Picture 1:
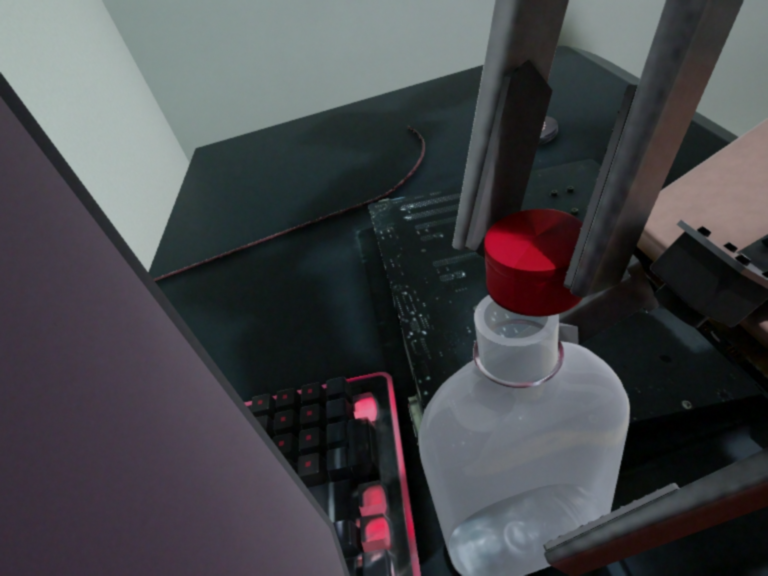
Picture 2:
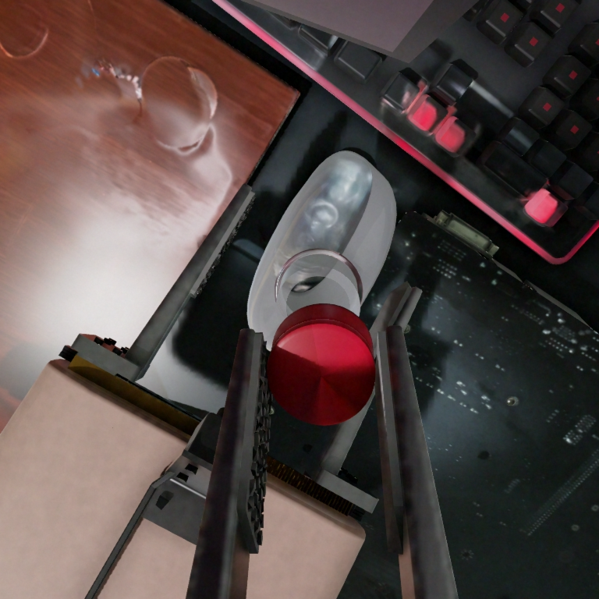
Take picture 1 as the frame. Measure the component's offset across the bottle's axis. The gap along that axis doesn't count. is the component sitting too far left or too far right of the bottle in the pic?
too far right

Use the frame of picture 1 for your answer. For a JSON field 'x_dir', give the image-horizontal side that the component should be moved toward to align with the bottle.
left

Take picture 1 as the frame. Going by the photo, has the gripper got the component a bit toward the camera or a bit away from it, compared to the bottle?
A bit away from the camera, 11.4 mm.
